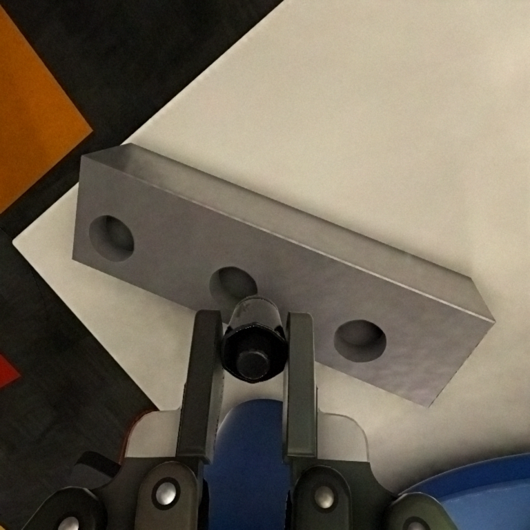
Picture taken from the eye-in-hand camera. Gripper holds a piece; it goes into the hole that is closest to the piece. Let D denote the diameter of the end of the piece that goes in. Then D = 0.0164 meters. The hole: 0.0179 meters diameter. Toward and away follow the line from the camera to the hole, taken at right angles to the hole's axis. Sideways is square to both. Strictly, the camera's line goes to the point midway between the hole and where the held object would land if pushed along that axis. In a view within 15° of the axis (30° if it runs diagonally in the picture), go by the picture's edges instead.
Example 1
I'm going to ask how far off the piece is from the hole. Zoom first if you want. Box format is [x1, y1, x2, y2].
[160, 240, 360, 440]
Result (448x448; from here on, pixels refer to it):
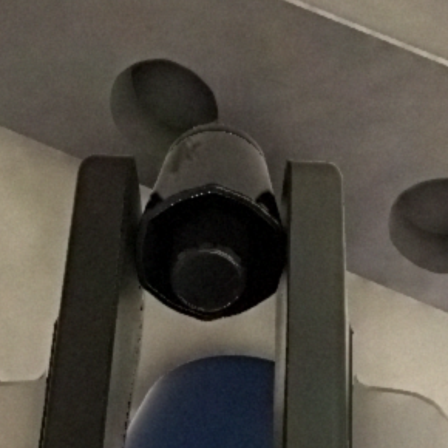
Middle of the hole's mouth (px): (163, 110)
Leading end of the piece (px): (215, 169)
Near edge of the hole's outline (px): (185, 66)
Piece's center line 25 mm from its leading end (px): (208, 266)
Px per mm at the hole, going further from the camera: 5.3
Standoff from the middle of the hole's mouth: 11.2 mm
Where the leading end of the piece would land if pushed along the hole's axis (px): (232, 131)

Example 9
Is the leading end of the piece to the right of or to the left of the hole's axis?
Right

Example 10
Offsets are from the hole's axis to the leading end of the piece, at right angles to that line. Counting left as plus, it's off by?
-11.1 mm

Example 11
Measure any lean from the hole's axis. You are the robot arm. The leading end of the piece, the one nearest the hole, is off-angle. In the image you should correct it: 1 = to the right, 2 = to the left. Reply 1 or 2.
1

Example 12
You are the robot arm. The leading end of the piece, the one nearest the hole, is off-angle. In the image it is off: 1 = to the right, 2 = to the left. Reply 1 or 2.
2

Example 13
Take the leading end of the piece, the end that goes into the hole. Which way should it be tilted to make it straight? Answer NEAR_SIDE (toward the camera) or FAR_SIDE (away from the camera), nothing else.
NEAR_SIDE
